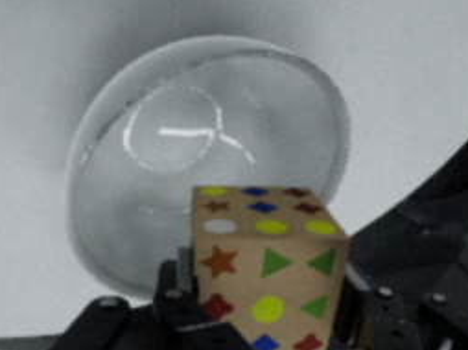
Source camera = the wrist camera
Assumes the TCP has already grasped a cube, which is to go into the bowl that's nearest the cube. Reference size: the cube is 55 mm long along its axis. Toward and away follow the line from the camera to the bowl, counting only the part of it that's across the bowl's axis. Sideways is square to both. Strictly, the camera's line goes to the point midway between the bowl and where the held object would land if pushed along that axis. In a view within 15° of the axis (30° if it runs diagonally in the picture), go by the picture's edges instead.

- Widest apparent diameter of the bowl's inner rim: 299 px
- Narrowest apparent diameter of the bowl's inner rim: 206 px
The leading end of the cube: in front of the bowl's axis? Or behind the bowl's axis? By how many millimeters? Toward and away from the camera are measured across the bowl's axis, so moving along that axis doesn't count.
Behind, 9 mm
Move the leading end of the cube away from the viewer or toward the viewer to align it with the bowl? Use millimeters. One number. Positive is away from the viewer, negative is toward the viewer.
-9
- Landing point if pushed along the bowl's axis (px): [228, 213]
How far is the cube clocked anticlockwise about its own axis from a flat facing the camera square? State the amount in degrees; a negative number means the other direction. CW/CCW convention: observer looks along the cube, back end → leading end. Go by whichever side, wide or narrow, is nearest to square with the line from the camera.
-20
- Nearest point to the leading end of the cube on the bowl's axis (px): [244, 228]
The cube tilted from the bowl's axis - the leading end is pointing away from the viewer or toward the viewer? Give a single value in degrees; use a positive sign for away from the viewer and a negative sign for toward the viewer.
29
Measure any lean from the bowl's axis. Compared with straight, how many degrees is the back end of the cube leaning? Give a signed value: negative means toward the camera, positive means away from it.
-29°
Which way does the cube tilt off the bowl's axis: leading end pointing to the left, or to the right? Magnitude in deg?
Right, 7°
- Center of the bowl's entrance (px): [224, 201]
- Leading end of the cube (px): [246, 239]
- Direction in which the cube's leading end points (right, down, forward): [0.04, -0.32, 0.95]
